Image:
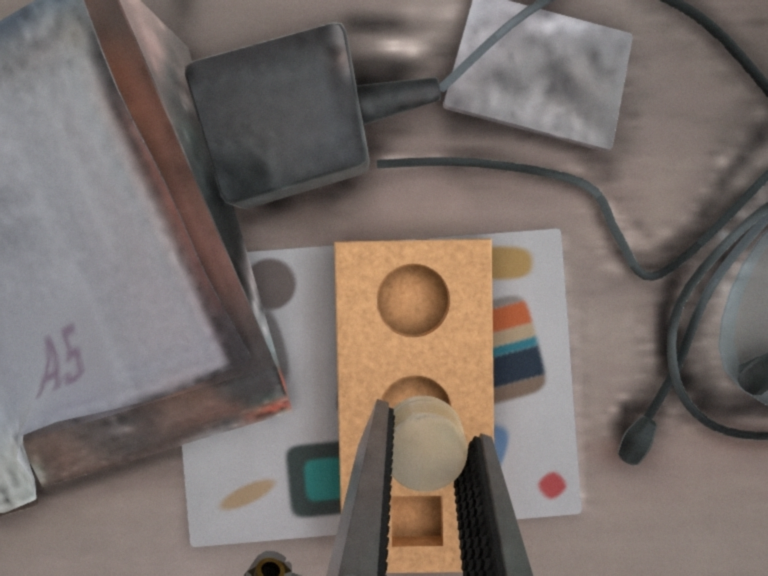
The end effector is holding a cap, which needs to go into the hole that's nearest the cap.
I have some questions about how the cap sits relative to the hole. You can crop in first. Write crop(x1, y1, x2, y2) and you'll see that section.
crop(330, 290, 570, 530)
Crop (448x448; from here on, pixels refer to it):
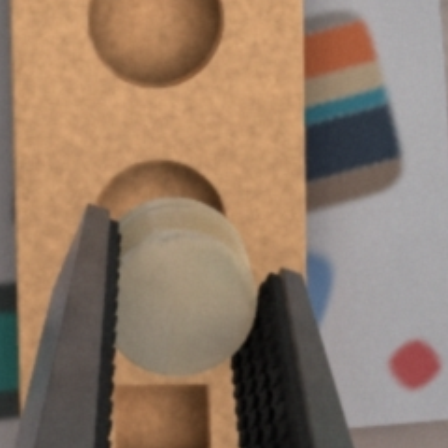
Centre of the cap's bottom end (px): [171, 268]
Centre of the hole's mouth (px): [159, 227]
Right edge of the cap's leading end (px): [246, 267]
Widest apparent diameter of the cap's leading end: 152 px
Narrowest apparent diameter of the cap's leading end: 142 px
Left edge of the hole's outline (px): [90, 227]
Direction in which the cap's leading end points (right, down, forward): [-0.03, -0.17, 0.99]
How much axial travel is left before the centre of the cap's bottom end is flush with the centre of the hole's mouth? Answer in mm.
Unclear when looking along the axis: roughly 37 to 66 mm. A look from the side would settle it.
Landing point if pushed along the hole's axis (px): [158, 197]
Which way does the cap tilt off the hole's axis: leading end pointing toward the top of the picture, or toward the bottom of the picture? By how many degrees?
Up, 7 degrees
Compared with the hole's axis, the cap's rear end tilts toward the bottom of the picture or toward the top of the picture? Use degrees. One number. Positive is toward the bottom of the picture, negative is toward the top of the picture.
7
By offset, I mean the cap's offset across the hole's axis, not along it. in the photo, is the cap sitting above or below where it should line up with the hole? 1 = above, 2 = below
1
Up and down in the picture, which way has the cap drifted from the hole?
Up
